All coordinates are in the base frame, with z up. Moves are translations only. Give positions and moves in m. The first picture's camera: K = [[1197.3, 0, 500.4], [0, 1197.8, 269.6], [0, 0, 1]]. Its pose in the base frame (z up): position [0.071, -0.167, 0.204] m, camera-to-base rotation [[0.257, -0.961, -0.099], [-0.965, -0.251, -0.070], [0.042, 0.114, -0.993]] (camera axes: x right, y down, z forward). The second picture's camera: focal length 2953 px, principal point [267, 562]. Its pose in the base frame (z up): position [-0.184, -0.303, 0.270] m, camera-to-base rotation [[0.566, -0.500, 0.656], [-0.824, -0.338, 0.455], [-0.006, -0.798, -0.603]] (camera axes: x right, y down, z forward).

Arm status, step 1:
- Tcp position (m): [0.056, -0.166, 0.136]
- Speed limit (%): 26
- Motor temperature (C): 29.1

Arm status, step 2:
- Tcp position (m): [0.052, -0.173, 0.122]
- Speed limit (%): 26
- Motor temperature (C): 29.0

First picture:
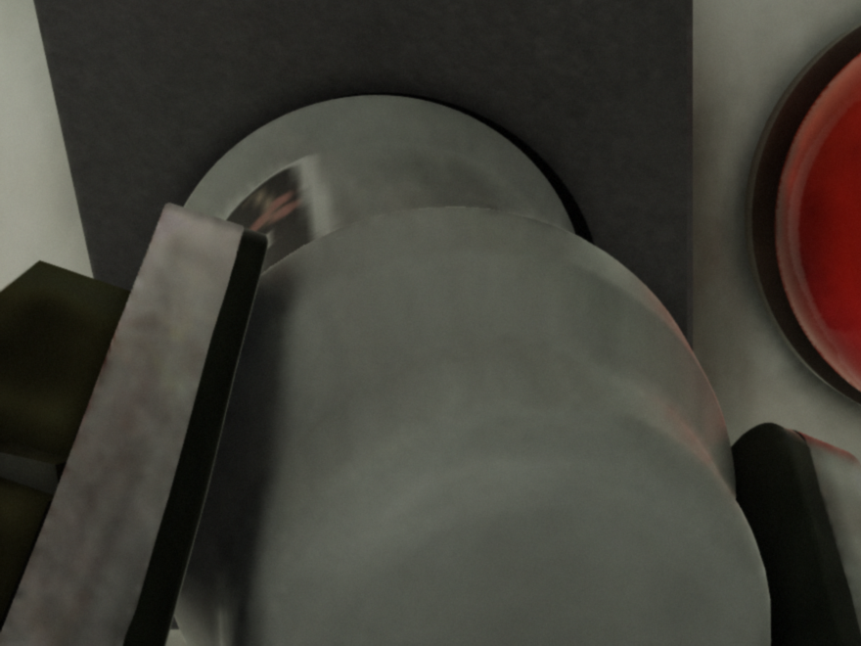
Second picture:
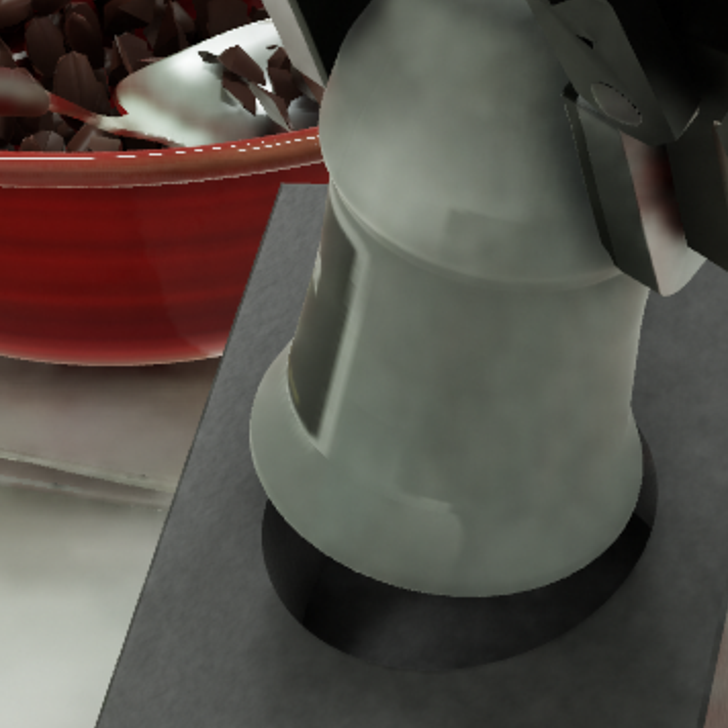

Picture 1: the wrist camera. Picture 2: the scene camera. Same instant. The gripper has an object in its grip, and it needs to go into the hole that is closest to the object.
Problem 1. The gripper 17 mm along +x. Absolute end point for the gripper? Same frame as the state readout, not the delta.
[0.069, -0.173, 0.122]
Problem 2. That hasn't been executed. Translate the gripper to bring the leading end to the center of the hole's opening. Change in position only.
[0.001, -0.001, -0.007]
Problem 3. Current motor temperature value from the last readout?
29.0 C
